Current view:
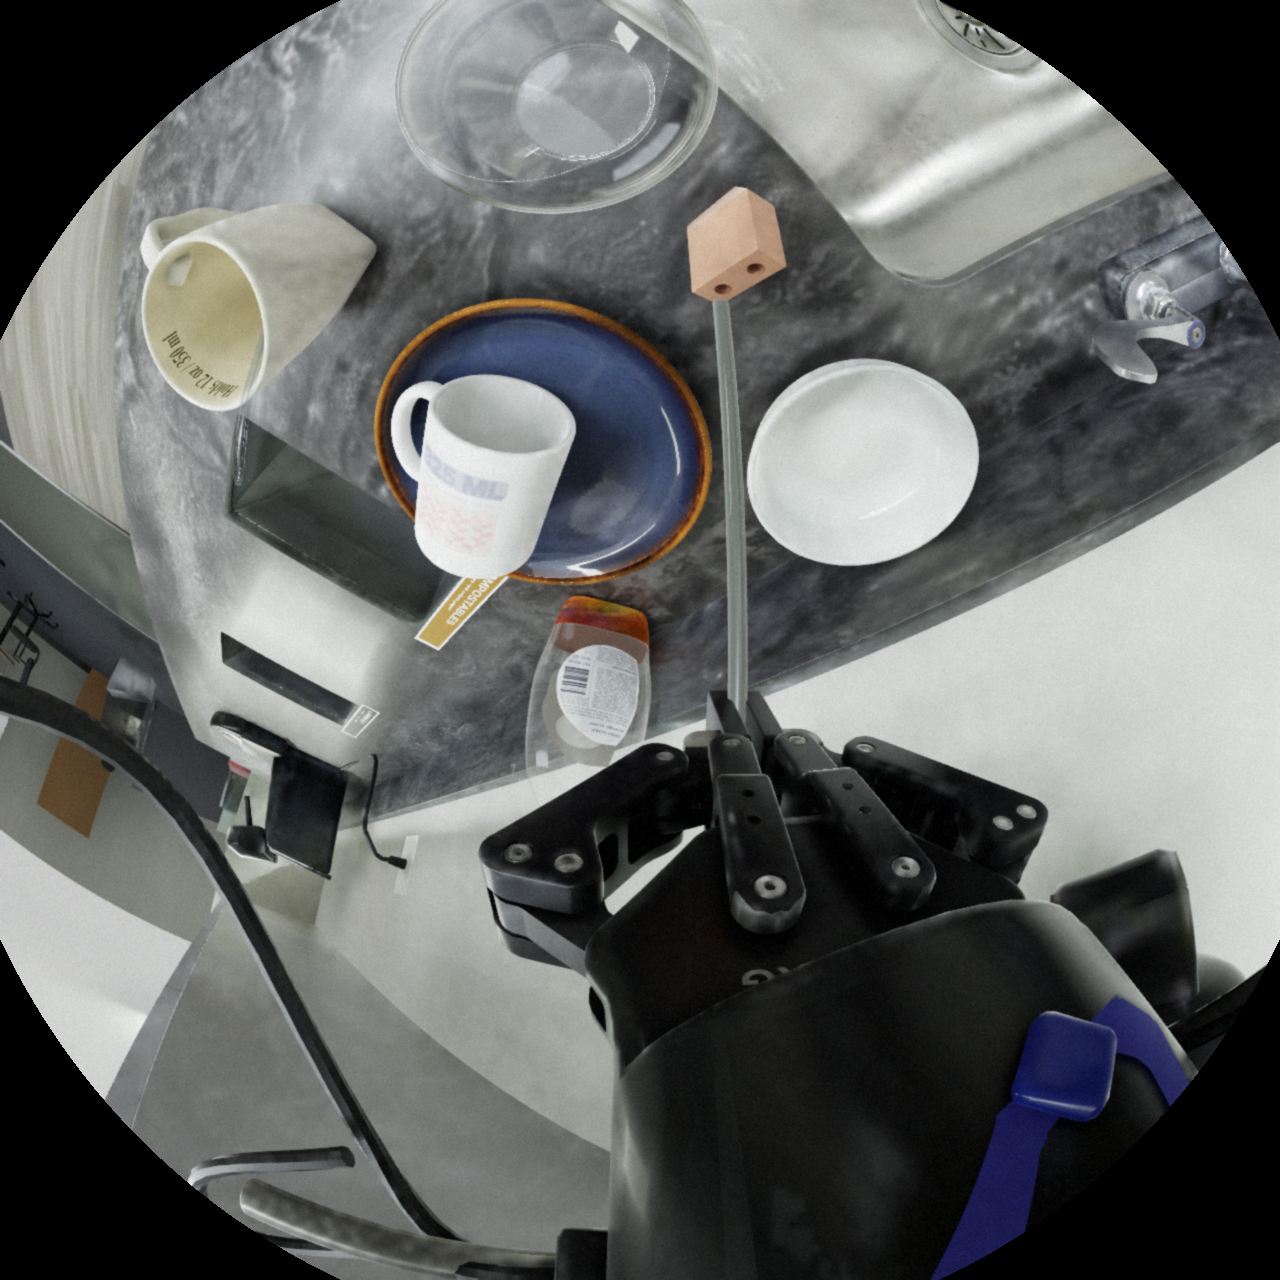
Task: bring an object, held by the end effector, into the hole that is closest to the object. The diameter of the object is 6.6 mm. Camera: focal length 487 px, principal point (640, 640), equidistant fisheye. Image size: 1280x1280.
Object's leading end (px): (720, 303)
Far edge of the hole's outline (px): (723, 294)
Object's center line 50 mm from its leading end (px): (729, 402)
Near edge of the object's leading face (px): (720, 298)
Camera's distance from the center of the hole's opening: 21.3 cm
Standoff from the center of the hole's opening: 3.2 mm
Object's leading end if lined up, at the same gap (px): (723, 295)
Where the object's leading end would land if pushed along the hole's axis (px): (720, 297)
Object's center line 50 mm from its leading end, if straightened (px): (728, 407)

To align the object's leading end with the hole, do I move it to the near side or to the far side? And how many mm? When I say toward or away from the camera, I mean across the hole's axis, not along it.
Near side, 5.9 mm

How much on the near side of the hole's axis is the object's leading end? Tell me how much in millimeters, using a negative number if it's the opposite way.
-5.9

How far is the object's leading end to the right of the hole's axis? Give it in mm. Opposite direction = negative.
-1.6

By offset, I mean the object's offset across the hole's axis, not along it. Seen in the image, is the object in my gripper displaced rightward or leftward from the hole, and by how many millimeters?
Leftward, 1.6 mm

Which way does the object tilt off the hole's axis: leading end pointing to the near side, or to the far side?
Far side

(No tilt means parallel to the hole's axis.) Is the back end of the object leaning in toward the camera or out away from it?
toward
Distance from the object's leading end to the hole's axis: 6.1 mm
